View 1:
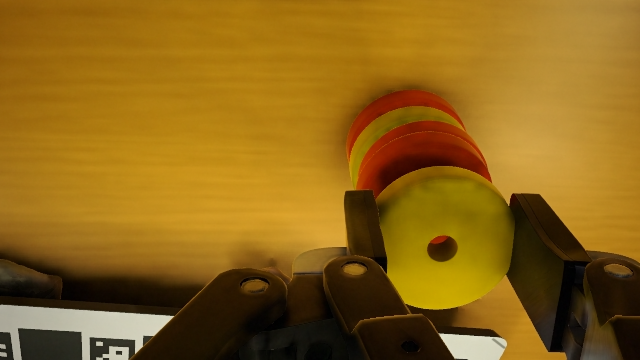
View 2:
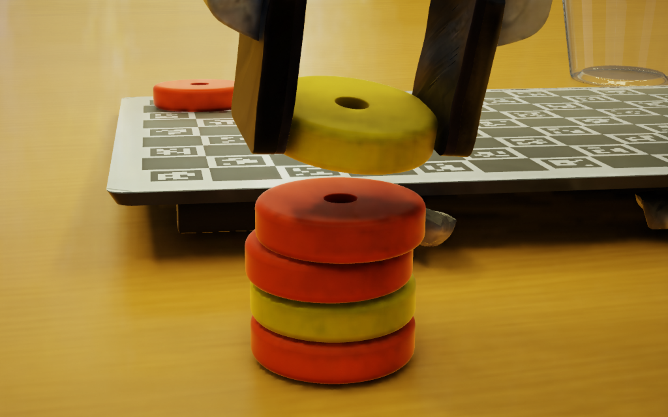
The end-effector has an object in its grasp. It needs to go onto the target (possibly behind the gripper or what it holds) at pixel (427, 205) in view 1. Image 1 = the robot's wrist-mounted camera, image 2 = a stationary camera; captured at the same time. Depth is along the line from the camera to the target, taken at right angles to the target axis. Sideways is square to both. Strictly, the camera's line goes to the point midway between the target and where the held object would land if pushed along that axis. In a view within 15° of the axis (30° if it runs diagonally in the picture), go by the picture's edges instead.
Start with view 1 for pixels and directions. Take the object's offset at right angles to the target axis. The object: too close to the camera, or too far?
Too close
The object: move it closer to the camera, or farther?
Farther
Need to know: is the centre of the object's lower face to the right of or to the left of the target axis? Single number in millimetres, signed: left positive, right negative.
0.1
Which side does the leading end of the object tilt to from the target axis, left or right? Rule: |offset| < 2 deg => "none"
none
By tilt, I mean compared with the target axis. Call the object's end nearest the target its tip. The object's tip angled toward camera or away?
away
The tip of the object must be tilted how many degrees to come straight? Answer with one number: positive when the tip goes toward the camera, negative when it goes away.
+10°
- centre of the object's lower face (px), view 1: (436, 230)
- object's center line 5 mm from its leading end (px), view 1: (439, 240)
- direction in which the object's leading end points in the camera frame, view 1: [-0.01, -0.42, 0.91]
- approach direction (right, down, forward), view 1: [-0.09, -0.56, 0.83]
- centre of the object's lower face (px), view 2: (346, 142)
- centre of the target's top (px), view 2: (340, 198)
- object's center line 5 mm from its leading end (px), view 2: (349, 120)
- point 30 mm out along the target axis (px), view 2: (341, 64)
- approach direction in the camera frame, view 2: [-0.01, 0.96, 0.30]
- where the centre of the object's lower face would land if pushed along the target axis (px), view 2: (345, 199)
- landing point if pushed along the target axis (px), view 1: (425, 201)
